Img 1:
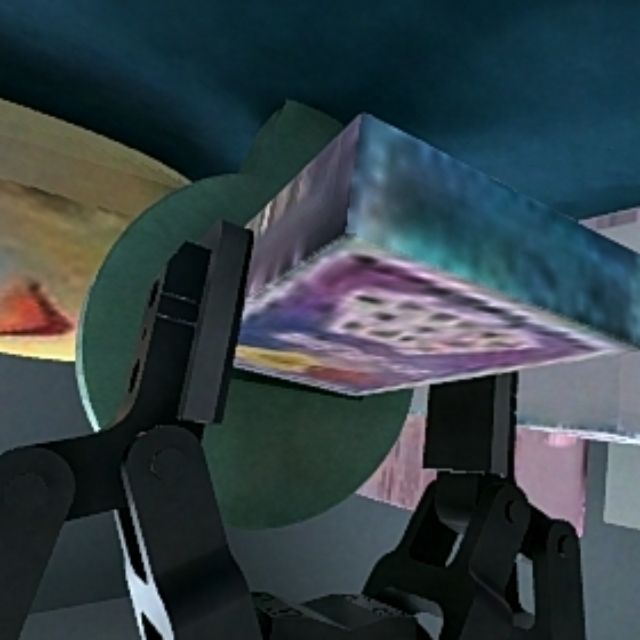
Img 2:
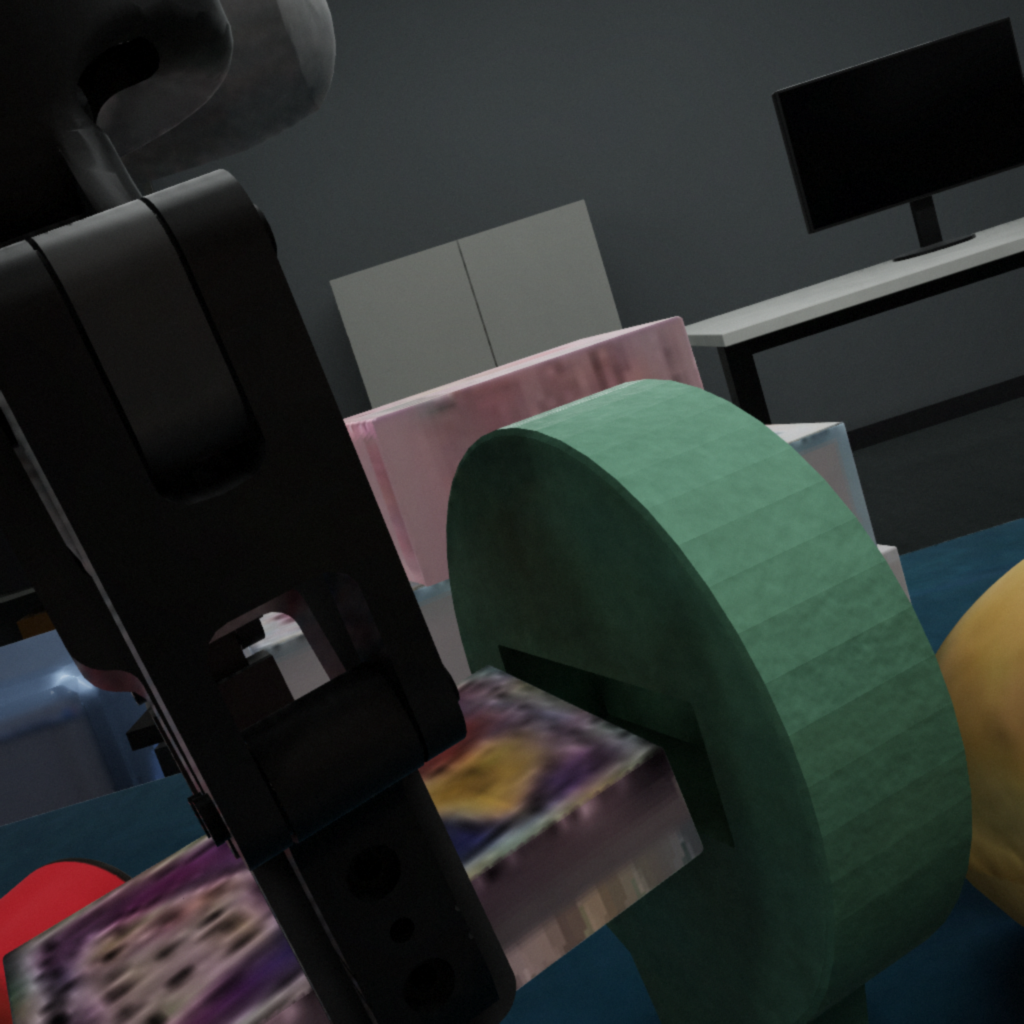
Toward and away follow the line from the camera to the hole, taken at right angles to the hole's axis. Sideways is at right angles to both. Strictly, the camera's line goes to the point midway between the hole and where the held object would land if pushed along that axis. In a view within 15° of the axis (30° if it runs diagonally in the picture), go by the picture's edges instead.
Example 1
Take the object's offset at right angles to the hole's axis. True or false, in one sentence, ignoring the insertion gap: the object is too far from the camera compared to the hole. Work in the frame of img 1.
False, it is not too far from the camera.
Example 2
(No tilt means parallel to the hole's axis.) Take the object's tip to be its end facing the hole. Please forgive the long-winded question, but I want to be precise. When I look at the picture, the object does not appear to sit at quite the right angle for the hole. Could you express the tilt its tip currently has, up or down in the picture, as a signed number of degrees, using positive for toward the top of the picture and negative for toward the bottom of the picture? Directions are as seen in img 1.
-6°
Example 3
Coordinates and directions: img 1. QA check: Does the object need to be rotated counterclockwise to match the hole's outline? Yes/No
Yes
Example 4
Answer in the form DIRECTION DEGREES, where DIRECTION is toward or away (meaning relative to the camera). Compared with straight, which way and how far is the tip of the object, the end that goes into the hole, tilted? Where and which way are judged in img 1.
toward 3
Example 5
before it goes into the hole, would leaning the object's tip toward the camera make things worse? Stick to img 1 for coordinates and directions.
yes
